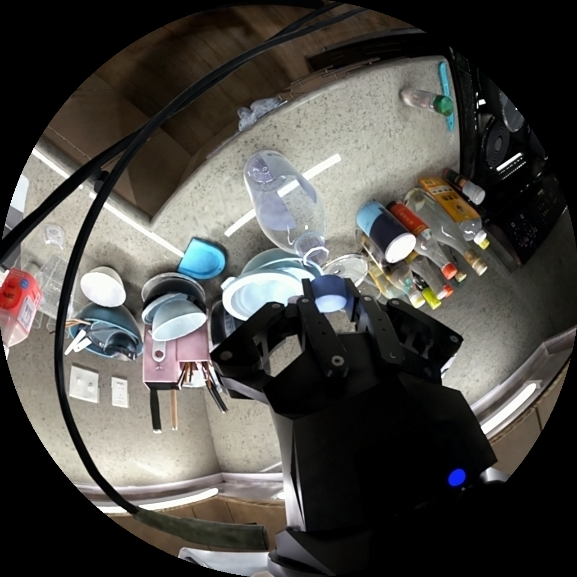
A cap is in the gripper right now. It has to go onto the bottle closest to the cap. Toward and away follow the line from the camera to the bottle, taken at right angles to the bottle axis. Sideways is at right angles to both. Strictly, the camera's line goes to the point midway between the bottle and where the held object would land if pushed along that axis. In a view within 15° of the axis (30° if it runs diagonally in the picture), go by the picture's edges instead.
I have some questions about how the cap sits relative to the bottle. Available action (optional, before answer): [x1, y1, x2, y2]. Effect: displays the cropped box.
[280, 230, 380, 330]
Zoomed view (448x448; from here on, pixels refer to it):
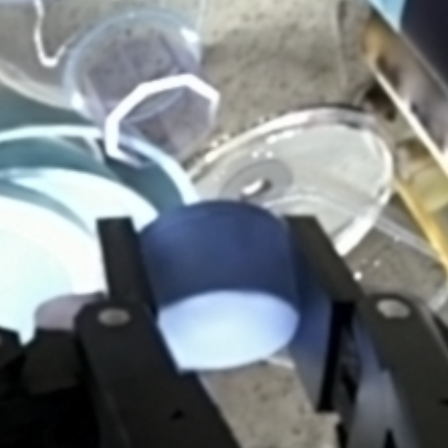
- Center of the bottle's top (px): [163, 123]
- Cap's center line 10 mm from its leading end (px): [214, 292]
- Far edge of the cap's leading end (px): [227, 286]
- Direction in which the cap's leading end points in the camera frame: [0.00, -0.83, 0.56]
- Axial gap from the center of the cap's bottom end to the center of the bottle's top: 26 mm
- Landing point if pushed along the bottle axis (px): [160, 152]
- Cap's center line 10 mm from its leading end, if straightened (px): [229, 288]

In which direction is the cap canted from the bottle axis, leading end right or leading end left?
Right

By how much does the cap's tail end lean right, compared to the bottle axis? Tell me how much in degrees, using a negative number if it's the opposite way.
-16

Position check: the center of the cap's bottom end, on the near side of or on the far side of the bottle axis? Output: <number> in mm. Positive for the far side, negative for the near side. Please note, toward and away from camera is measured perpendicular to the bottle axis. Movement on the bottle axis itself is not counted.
+8

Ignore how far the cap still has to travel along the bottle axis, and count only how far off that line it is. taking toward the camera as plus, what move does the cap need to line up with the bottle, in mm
+8 mm
